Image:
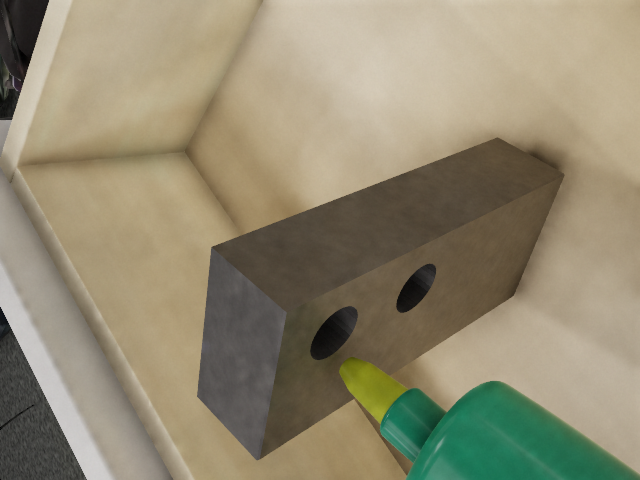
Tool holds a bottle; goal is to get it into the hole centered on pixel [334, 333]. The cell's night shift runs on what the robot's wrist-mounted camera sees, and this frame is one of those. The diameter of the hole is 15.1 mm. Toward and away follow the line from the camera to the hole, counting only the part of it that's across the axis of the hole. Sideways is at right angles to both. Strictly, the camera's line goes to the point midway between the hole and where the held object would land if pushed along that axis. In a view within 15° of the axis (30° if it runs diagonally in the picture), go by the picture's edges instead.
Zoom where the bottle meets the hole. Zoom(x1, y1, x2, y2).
zoom(250, 200, 530, 480)
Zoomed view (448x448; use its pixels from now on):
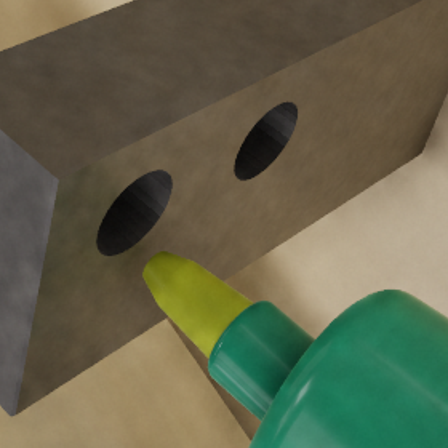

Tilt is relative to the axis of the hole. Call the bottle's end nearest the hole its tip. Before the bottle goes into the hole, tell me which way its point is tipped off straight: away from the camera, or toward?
Toward

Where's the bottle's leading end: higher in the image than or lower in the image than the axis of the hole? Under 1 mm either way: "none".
Lower

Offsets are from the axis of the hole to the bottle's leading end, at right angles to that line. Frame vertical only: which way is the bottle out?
Toward the bottom

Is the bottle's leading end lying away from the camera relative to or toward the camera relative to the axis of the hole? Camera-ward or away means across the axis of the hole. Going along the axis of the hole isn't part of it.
Away

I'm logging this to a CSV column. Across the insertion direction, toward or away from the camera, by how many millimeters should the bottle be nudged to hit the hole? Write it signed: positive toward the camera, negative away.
10.7
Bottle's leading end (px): (153, 263)
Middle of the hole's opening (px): (135, 213)
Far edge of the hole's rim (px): (151, 228)
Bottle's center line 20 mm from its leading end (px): (254, 350)
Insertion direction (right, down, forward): [-0.68, -0.52, 0.52]
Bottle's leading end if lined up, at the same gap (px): (147, 223)
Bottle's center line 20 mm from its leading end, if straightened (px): (252, 349)
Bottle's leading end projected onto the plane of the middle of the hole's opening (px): (142, 253)
